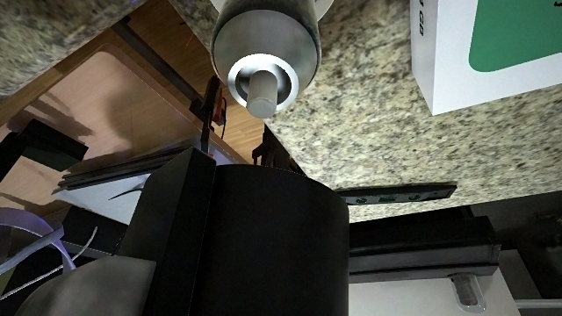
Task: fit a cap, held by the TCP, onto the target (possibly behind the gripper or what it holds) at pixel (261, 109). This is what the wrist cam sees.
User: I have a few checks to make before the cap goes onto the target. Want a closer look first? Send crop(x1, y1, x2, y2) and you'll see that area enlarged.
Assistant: crop(140, 26, 430, 316)
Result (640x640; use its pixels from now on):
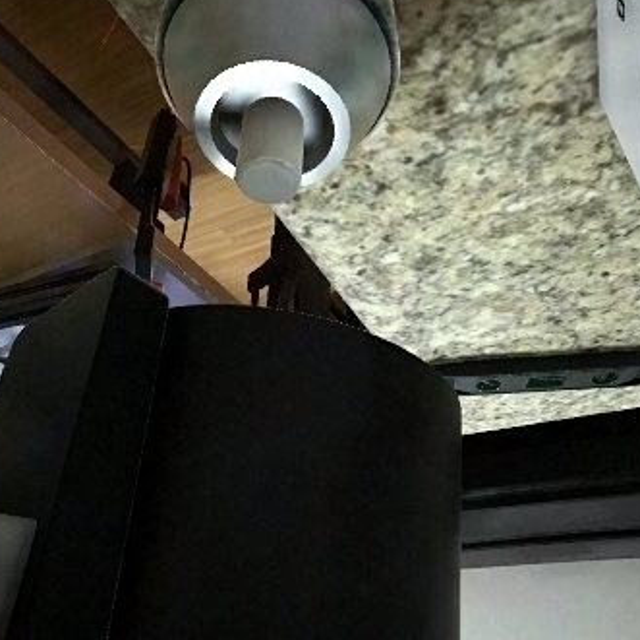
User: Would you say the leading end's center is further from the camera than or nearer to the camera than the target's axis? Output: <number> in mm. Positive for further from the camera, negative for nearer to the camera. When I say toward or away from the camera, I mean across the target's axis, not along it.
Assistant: 6.3
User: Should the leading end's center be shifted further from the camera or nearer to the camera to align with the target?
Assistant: nearer
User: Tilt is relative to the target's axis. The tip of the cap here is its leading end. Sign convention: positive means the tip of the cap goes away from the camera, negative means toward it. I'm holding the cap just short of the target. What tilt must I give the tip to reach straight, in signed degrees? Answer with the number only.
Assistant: 3
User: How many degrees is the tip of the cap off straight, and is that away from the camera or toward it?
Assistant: 3°, toward the camera
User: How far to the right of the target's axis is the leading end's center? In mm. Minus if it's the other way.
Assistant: 4.7
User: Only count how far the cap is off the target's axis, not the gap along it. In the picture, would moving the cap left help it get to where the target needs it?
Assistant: Yes
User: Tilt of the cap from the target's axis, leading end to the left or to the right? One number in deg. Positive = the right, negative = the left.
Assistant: 7
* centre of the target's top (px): (267, 183)
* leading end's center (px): (280, 399)
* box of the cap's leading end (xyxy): [105, 301, 461, 459]
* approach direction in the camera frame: [0.02, -0.81, 0.59]
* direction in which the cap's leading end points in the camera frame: [0.15, -0.82, 0.55]
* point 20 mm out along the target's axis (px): (259, 272)
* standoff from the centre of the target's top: 38.1 mm
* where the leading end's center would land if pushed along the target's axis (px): (291, 210)
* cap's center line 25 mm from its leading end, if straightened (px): (269, 591)
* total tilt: 8°
